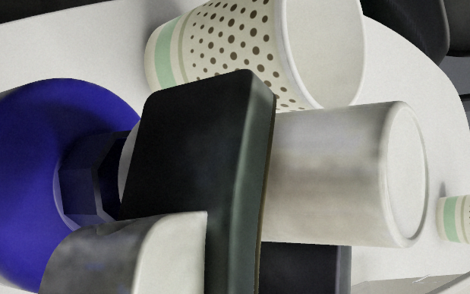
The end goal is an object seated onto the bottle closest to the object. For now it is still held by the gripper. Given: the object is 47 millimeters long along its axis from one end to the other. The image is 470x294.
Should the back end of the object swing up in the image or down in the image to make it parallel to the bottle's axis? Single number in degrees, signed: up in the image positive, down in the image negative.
1.0
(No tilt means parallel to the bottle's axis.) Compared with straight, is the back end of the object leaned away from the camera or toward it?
Away from the camera
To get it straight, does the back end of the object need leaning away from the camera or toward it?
Toward the camera
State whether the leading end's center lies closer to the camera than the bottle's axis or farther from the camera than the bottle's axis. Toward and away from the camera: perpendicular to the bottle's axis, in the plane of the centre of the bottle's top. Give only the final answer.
Farther
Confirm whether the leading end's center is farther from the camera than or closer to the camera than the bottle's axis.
Farther
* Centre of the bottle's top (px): (138, 182)
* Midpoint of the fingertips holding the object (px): (261, 135)
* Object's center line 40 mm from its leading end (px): (364, 174)
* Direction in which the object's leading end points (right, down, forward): [-0.81, 0.06, 0.59]
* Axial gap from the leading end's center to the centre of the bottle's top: 8 mm
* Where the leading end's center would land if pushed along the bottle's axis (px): (146, 180)
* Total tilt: 3.9°
